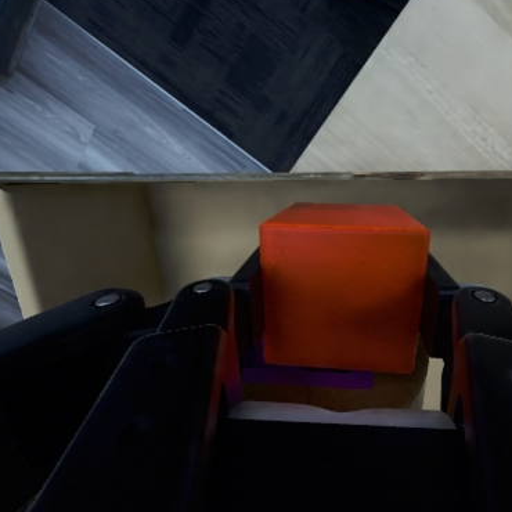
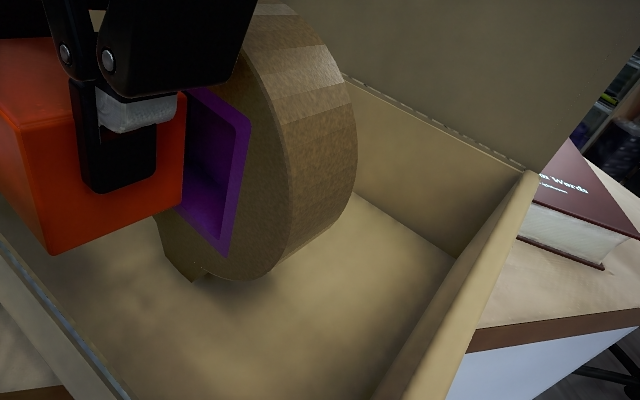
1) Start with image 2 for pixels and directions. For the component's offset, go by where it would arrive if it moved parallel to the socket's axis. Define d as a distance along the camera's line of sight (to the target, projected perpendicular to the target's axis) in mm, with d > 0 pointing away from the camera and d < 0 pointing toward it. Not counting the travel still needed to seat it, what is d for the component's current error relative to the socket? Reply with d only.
15.4

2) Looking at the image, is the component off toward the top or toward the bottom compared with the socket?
It's off toward the top of the image.

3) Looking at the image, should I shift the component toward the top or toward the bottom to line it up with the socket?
Shift it toward the bottom of the image.

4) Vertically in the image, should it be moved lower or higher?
Lower
